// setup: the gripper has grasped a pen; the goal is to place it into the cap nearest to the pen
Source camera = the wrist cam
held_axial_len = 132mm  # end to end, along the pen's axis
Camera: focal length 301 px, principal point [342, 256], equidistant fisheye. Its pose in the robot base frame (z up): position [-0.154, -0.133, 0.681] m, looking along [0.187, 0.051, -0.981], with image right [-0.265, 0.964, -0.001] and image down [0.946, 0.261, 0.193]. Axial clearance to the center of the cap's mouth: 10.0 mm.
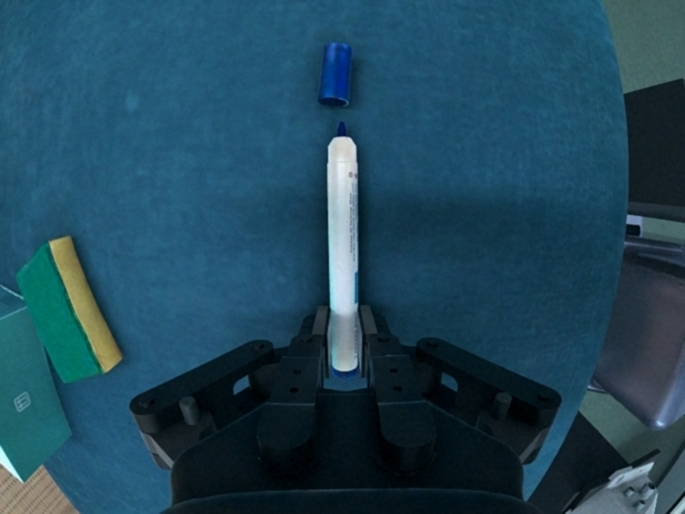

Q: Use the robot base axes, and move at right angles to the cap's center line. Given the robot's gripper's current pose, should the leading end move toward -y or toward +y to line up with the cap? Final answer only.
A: -y
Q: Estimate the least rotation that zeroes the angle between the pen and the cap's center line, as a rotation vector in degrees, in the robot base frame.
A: [0, -1, -5]
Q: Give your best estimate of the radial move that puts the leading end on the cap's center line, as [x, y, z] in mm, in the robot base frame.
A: [1.0, -5.1, -0.5]
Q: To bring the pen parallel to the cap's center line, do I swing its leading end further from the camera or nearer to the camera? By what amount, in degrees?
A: further, 1 degree
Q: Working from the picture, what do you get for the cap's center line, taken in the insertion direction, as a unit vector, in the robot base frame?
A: [-0.98, -0.19, 0.00]
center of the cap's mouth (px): [332, 102]
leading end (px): [341, 122]
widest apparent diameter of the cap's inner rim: 29 px
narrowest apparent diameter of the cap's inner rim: 9 px
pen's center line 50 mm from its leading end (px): [343, 226]
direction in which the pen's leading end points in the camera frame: [-0.01, -0.98, -0.21]
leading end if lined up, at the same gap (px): [330, 121]
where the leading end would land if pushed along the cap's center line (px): [343, 102]
